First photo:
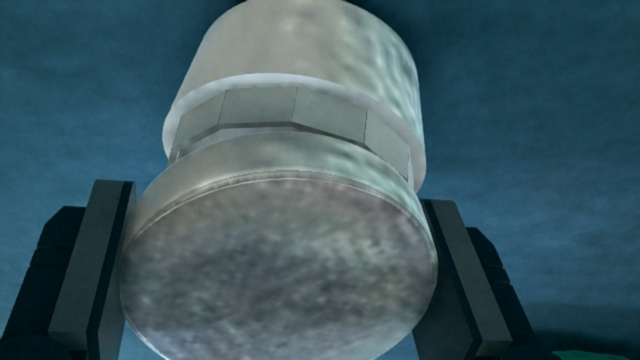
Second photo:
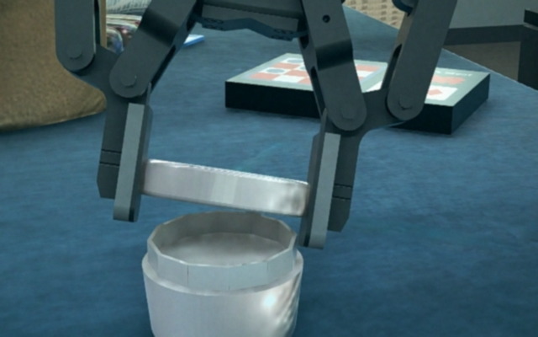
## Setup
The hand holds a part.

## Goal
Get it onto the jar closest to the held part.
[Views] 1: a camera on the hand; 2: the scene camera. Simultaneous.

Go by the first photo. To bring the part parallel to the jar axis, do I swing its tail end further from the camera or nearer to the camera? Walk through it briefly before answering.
If it were straight, the part would be seen about 64° from end-on
It's seen about 46° from end-on
Its tail end leans 64 - 46 = 18° nearer to the camera, so its leading end points further from the camera
Answer: further

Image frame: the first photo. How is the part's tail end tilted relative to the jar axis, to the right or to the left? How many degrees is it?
right, 9°

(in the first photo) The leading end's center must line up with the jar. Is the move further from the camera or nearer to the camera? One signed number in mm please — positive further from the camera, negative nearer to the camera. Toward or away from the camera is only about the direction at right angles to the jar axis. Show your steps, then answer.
The first photo: leading end at [278, 250], jar at [287, 199]
The second photo: leading end at [222, 205], jar at [222, 236]
Let g be the gap along the axis, d the offset away from the first photo's camera, and s the offset to the right in the first photo
s ≈ -0.1 mm
In the first photo it looks 9.8 mm out along the axis: 0.86 g + 0.51 d = 9.8
In the second photo it looks 10.4 mm out along the axis: 0.92 g - 0.38 d = 10.4
Solving: g = 11.3 mm, d = 0.1 mm
Answer: -0.1
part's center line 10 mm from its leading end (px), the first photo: [281, 290]
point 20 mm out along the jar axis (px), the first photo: [272, 292]
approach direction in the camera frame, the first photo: [0.11, -0.83, 0.54]
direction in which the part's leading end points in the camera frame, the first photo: [-0.09, -0.63, 0.77]
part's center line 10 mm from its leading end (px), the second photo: [226, 175]
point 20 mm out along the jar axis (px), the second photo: [222, 180]
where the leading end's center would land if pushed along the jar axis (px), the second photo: [222, 237]
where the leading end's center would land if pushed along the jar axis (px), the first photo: [287, 199]
